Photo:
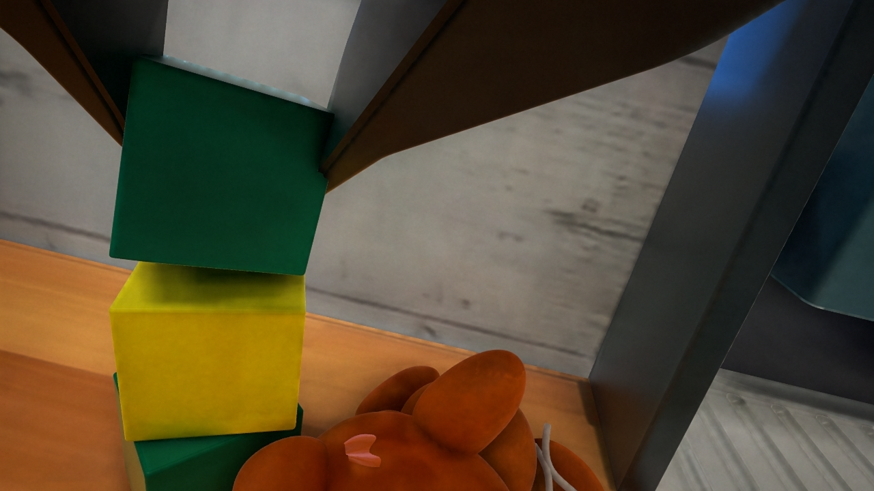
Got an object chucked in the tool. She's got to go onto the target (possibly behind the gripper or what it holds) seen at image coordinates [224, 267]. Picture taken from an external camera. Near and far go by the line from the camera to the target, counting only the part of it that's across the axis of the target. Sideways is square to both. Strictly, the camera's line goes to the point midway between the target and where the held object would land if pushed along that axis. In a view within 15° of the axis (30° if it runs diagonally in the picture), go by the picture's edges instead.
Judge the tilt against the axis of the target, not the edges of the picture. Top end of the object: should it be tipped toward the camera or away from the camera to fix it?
toward
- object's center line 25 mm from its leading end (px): [236, 104]
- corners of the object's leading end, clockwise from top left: [126, 200], [276, 222], [305, 277], [107, 260]
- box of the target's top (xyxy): [105, 230, 307, 311]
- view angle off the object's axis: 69°
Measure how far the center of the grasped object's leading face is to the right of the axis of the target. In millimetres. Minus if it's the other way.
-2
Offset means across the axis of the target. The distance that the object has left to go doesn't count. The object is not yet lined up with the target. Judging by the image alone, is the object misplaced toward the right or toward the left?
Toward the left
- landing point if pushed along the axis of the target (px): [212, 261]
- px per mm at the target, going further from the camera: 2.6
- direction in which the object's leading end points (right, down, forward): [-0.30, 0.92, 0.26]
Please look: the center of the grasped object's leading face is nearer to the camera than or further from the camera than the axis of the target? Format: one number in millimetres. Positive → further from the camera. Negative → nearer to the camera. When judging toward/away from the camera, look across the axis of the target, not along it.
2
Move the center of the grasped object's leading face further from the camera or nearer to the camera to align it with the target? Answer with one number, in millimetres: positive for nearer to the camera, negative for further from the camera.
2
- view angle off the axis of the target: 61°
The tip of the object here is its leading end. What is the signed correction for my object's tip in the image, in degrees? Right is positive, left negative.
9°
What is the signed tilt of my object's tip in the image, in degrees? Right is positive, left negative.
-9°
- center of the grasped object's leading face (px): [211, 236]
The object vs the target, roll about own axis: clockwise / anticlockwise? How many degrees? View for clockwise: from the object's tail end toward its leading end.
anticlockwise, 11°
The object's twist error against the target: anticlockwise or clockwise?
The twist error is anticlockwise.
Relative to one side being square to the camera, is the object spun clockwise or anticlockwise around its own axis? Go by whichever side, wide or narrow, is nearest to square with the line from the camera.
anticlockwise
